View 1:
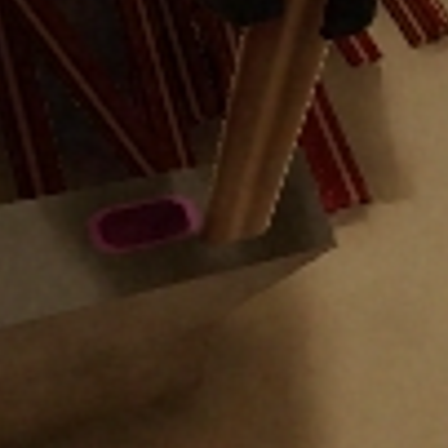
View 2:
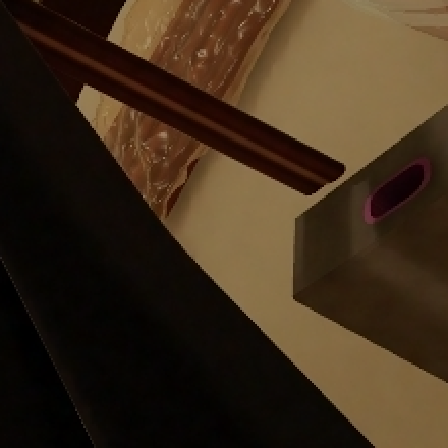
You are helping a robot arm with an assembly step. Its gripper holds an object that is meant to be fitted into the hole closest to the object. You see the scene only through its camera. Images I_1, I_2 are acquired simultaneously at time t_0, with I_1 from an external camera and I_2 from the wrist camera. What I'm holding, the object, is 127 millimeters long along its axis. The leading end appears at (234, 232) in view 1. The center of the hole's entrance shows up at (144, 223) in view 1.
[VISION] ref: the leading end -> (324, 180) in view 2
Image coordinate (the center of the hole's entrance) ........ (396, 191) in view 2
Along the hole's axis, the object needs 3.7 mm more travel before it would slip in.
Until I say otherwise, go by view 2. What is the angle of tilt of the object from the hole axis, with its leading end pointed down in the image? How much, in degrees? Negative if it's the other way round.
-1
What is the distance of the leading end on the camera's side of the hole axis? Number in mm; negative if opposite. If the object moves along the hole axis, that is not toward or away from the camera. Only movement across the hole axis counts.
-6.6
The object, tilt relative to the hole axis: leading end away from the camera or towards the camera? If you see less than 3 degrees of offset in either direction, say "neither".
away
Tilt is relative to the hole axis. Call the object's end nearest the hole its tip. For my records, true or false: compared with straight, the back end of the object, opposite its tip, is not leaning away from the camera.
True
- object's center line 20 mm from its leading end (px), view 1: (254, 155)
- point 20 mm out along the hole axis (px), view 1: (194, 174)
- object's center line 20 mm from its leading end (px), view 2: (173, 102)
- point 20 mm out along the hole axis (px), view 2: (225, 96)
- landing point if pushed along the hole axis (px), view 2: (353, 196)
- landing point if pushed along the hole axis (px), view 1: (224, 240)
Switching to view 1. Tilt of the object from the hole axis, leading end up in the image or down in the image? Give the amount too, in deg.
6 degrees down
